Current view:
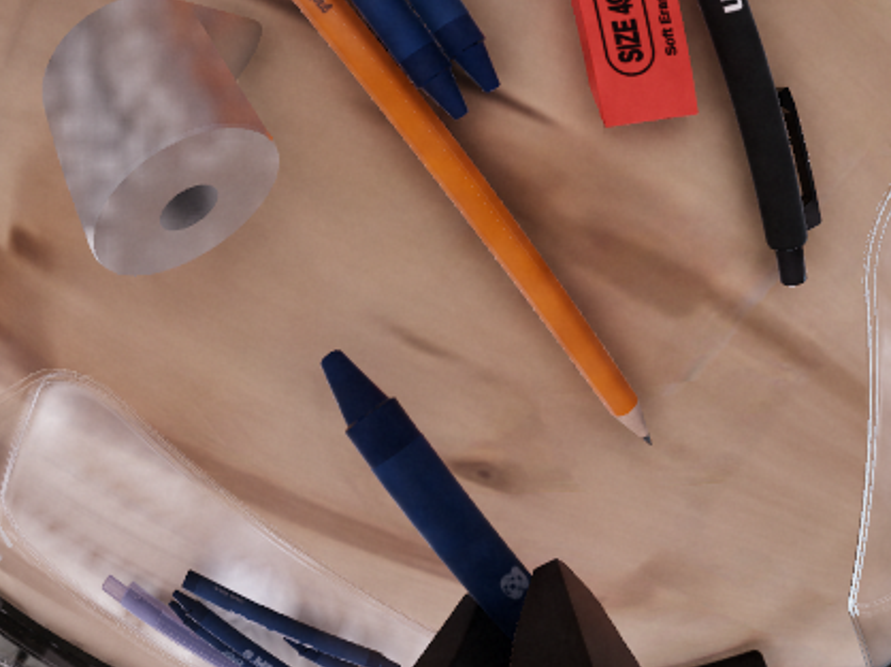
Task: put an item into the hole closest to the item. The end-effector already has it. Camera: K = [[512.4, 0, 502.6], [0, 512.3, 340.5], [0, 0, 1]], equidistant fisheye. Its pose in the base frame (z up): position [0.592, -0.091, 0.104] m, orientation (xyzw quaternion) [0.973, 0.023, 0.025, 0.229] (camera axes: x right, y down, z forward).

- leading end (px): (329, 355)
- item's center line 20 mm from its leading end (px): (419, 481)
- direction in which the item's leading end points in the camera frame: [-0.58, -0.82, -0.02]
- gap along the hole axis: 26.7 mm
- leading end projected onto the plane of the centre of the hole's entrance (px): (231, 200)
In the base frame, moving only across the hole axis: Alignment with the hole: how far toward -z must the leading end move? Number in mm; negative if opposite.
-6.3
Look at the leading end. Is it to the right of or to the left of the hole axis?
right
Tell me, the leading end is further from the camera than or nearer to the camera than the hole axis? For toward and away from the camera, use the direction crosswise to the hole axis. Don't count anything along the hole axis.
further
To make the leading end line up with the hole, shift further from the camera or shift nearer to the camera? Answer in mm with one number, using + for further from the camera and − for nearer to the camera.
-4.4
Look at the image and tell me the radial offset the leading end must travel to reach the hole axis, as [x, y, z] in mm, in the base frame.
[-3.4, 0.4, 6.3]
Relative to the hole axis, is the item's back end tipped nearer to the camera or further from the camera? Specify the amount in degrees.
1 degree further
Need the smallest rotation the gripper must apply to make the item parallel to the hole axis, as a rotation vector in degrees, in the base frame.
[-1, 0, 1]
